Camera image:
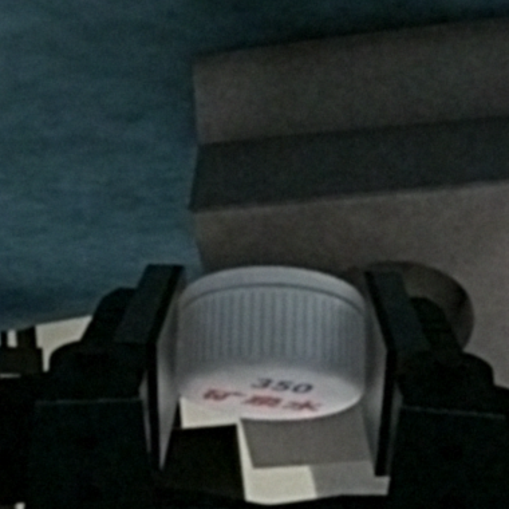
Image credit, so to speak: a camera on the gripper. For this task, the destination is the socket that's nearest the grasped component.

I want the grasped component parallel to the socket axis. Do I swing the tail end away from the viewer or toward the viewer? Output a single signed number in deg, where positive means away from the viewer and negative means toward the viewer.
-22.7

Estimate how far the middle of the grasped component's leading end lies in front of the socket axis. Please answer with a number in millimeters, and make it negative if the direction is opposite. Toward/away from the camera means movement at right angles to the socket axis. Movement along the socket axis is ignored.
24.0

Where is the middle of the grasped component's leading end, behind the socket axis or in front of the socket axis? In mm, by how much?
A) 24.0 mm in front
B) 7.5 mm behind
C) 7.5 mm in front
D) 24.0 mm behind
A

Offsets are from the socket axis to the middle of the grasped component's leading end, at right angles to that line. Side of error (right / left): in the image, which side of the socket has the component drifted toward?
Left

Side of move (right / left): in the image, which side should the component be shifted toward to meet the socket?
Right

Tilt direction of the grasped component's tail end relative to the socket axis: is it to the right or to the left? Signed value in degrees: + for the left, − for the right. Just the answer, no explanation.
2.5

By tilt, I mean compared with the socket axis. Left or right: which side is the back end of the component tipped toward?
Left
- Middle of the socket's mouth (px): (384,329)
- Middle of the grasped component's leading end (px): (272,305)
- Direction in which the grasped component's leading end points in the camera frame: [0.01, -0.86, 0.51]
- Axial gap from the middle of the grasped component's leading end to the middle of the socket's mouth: 15.8 mm
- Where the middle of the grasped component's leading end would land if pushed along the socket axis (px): (273,248)
